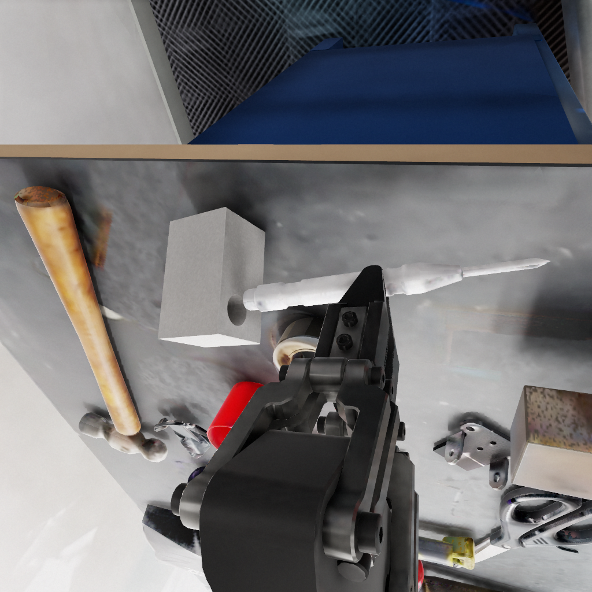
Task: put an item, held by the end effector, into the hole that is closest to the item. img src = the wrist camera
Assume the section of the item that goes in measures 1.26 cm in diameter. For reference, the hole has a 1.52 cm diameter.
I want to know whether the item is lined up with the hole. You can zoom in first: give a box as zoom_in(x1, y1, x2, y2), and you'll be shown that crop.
zoom_in(210, 200, 370, 360)
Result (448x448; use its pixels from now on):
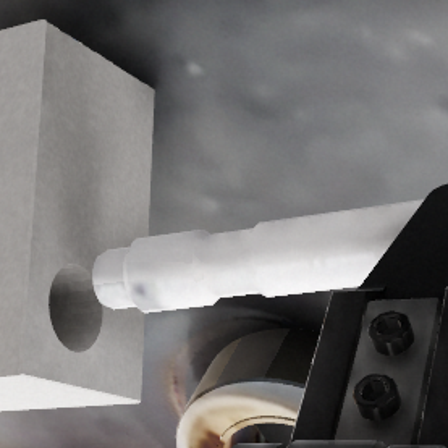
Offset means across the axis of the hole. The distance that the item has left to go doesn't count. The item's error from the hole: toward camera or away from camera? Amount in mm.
Away from camera, 2 mm.
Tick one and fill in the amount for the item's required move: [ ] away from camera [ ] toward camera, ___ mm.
Toward camera, 2 mm
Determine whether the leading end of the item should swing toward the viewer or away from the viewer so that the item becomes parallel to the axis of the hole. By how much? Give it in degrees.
10° away
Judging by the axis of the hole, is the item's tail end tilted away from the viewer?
Yes
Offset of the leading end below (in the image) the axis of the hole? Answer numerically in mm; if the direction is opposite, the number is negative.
-4
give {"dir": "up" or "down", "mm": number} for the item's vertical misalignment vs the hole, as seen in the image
{"dir": "up", "mm": 4}
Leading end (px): (102,280)
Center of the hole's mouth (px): (76,307)
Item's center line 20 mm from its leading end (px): (210,266)
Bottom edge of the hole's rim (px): (81,352)
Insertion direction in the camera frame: [-0.87, 0.10, 0.49]
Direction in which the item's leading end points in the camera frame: [-0.94, 0.12, 0.33]
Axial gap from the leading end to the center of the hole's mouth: 5 mm
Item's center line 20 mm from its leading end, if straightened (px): (201,268)
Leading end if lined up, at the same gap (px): (98,305)
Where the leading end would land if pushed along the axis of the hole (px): (80,283)
